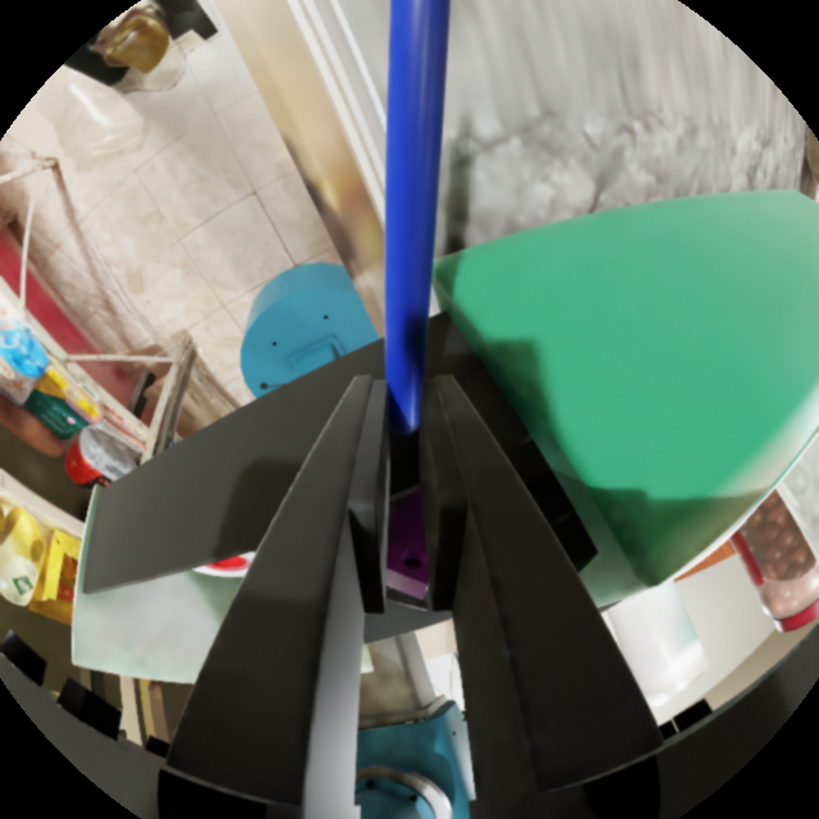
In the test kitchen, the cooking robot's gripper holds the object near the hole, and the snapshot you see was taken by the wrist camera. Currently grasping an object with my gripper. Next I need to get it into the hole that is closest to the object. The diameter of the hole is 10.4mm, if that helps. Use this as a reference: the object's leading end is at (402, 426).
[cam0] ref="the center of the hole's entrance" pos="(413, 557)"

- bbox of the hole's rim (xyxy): [401, 546, 424, 567]
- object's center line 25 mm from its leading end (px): (405, 340)
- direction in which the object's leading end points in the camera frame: [-0.04, 0.70, 0.72]
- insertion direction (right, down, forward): [-0.04, 0.69, 0.72]
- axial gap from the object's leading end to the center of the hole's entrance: 87.9 mm
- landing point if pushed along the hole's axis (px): (398, 551)
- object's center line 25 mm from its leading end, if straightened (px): (406, 341)

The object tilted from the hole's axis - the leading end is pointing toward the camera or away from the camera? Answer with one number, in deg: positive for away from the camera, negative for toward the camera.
0

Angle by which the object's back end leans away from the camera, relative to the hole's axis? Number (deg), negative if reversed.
0

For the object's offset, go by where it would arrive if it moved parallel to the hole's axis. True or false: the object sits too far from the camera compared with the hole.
True

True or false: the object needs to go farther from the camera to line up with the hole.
False

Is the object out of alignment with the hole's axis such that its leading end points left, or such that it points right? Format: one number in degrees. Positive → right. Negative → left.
0
